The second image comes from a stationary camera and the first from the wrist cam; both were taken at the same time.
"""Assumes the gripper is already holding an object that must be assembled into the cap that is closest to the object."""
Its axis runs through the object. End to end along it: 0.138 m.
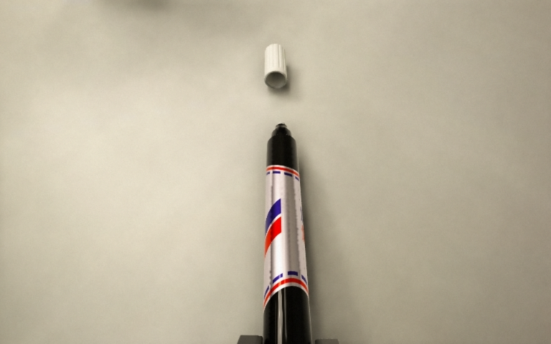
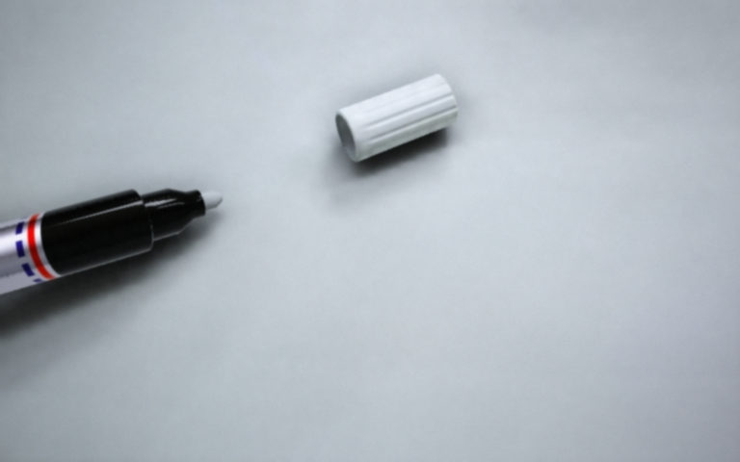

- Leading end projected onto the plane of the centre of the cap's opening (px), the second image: [349, 147]
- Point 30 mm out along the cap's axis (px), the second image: [232, 179]
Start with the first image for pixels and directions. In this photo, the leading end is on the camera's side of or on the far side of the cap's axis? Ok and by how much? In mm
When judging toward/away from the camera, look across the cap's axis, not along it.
1.9 mm to the far side
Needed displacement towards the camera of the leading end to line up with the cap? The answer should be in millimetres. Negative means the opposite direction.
1.9
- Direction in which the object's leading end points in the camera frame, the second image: [0.87, -0.27, 0.41]
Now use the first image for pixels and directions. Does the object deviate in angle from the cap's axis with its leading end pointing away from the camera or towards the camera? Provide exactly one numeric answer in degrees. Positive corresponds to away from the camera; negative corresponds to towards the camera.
11
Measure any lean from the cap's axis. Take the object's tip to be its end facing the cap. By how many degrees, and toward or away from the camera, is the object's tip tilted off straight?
11 degrees, away from the camera.
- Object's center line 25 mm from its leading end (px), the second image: [124, 224]
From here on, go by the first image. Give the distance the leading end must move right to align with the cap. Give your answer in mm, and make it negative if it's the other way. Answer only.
-2.3
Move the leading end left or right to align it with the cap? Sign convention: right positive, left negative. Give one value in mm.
-2.3
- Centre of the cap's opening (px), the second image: [346, 136]
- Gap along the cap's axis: 33.6 mm
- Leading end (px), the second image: [222, 196]
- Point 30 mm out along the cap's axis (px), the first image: [276, 115]
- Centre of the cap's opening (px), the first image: [275, 80]
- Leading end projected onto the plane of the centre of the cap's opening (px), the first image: [279, 82]
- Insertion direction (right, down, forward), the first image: [-0.02, -0.78, 0.62]
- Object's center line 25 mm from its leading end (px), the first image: [281, 150]
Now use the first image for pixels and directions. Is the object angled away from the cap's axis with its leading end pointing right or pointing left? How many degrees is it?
0°
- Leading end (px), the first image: [281, 122]
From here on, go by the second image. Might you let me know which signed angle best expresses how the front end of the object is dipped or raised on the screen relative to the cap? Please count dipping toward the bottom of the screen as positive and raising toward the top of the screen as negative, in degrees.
+5°
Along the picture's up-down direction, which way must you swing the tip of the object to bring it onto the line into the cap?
Upward
